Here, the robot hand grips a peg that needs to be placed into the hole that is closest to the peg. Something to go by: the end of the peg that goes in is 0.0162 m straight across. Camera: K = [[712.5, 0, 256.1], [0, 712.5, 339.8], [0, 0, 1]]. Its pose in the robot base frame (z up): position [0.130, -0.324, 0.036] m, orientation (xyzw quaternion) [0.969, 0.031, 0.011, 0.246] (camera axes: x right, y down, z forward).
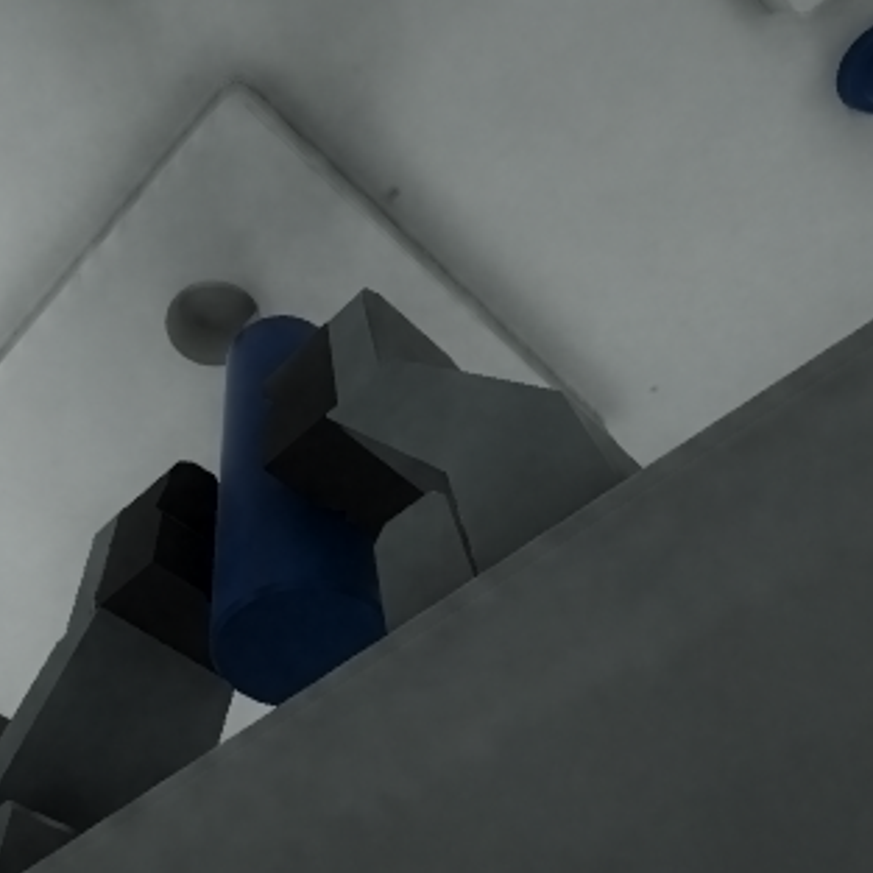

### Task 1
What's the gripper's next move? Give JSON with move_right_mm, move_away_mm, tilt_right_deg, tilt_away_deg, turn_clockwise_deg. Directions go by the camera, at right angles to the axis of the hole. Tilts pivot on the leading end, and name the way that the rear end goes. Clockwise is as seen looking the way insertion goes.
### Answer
{"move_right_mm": -10.8, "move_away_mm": 4.7, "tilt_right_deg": 0, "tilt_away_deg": 0, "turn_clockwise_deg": 0}
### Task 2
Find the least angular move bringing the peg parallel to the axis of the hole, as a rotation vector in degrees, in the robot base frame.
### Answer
[0, 0, 0]
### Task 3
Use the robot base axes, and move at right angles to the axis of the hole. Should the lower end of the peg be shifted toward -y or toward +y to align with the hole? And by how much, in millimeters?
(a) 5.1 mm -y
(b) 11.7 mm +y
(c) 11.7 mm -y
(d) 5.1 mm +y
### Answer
a
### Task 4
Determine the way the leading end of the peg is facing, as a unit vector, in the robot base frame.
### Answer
[0.00, -0.01, -1.00]
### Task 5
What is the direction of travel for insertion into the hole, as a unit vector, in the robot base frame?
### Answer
[0.00, 0.00, -1.00]
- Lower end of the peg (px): (281, 363)
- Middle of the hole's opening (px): (214, 325)
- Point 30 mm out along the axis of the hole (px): (204, 424)
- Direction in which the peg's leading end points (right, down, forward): [-0.01, -0.47, 0.88]
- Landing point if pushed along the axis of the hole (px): (276, 302)
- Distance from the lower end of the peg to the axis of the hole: 11.8 mm
